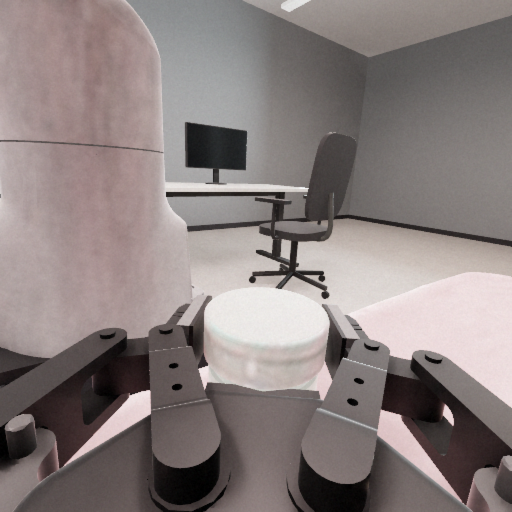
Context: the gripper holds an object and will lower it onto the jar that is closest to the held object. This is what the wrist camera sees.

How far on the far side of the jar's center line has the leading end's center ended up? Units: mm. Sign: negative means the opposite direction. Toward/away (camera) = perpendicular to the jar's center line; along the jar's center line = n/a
0.8
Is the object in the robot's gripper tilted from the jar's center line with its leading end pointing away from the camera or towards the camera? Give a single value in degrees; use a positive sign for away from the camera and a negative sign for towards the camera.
1
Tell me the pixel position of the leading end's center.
(264, 348)
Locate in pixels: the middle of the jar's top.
(263, 359)
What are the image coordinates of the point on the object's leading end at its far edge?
(265, 320)
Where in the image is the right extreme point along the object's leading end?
(323, 353)
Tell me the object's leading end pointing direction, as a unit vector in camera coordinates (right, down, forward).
[-0.06, 0.96, 0.28]
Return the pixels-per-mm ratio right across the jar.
2.1
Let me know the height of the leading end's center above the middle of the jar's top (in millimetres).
5.5
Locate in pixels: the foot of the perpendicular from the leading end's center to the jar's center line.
(264, 349)
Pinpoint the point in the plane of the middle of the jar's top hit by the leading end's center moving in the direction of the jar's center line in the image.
(263, 358)
